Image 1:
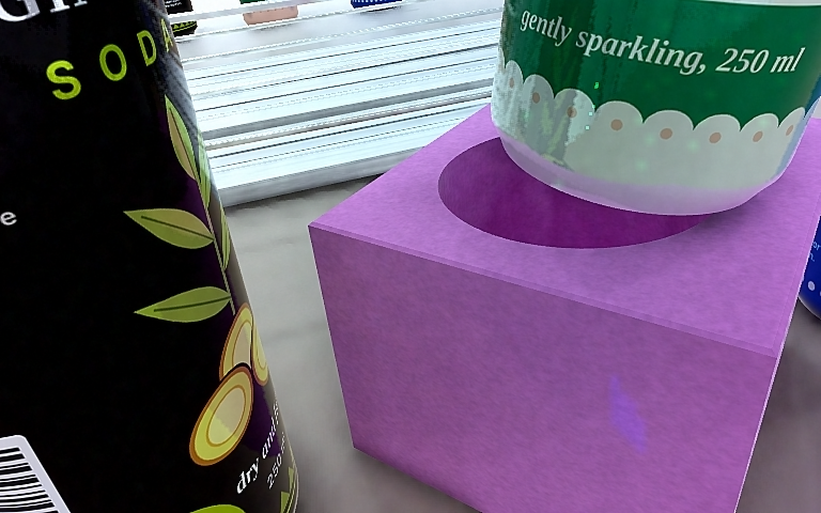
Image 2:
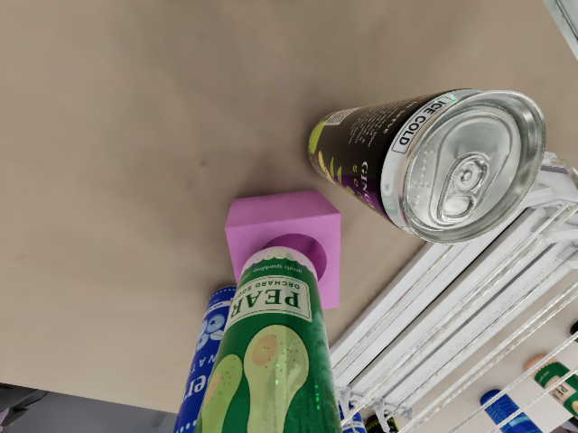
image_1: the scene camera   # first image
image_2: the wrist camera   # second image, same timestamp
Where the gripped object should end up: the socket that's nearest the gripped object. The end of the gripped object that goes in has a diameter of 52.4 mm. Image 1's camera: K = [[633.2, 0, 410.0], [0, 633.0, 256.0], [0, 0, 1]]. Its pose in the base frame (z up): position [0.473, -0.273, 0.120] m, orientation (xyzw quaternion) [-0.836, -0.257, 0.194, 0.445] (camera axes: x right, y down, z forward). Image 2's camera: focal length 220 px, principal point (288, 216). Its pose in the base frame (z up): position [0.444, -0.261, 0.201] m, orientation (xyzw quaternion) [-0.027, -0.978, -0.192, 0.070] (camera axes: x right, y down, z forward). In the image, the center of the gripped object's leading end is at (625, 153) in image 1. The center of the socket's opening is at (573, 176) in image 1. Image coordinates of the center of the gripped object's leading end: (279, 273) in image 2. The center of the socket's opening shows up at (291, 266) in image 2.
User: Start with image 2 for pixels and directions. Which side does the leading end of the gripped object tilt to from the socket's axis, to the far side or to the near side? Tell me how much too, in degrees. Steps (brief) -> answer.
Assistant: Leading end at (279, 273)
50 mm back along its center line: (275, 337)
If it were straight, that would be at (290, 332)
The difference has a component of 2.0 px to the far side
At about 1.39 px/mm, that's 2.0 / 1.39 = 1.4 mm
Its tail end leans asin(1.4 / 50) = 2° that way, so its leading end points to the near side
Answer: near side, 2 degrees
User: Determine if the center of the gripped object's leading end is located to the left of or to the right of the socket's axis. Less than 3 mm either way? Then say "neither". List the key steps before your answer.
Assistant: Leading end at (279, 273), socket at (291, 266)
Gap along the axis ≈ 6.7 mm
Pushed straight in, it lands at (278, 267)
Its miss has a component of 13.0 px left
Scale that way ≈ 1.33 px/mm
Offset = 13.0 / 1.33 = 9.8 mm
Answer: left
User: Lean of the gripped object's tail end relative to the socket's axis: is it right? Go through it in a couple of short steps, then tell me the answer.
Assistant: Leading end at (279, 273)
50 mm back along its center line: (275, 337)
If it were straight, that would be at (290, 332)
The difference has a component of 15.3 px left
At about 1.96 px/mm, that's 15.3 / 1.96 = 7.8 mm
Its tail end leans asin(7.8 / 50) = 9° that way, so its leading end points right
Answer: no
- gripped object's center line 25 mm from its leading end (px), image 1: (662, 15)
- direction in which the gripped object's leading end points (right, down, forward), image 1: [-0.06, 0.82, 0.57]
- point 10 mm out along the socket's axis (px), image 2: (293, 274)
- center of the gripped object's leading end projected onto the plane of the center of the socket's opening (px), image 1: (622, 186)
